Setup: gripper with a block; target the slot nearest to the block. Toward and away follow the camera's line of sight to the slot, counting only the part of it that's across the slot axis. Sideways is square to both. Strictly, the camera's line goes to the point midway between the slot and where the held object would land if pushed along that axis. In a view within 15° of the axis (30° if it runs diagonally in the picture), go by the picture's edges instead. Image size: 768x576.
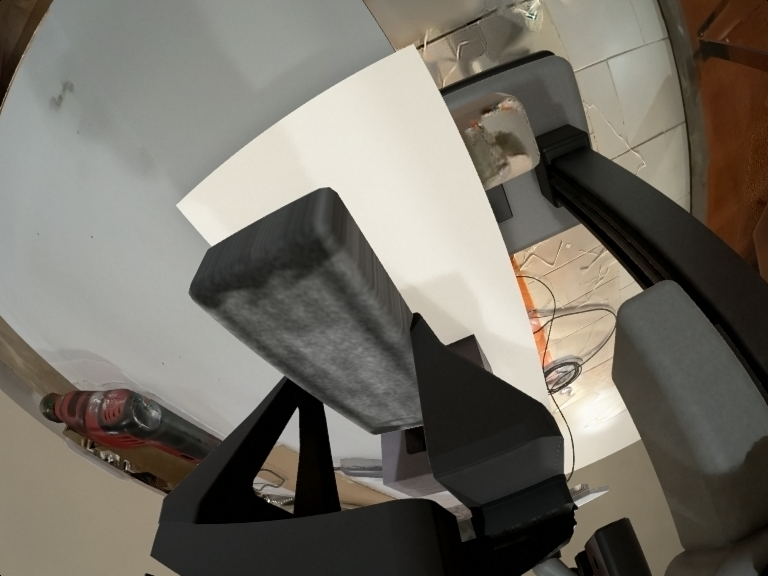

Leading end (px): [413, 410]
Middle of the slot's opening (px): [442, 429]
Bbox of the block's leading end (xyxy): [372, 382, 460, 436]
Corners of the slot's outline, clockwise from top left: [404, 425], [477, 400], [485, 431], [407, 455]
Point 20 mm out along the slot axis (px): [428, 416]
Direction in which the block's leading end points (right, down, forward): [0.41, 0.62, 0.66]
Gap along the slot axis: 35 mm
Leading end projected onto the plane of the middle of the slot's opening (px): [439, 433]

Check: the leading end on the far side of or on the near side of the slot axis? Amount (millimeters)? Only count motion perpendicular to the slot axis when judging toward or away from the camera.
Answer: 1 mm to the near side

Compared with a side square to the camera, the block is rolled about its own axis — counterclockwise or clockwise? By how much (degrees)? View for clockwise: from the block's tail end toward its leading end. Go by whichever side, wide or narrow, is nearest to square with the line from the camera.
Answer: 36° clockwise

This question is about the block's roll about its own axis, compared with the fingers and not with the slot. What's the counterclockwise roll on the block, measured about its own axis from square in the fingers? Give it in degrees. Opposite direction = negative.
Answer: -7

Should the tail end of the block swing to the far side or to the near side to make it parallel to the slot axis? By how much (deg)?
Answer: 8° to the far side

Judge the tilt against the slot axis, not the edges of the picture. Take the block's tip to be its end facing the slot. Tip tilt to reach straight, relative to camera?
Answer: 8° toward the camera.
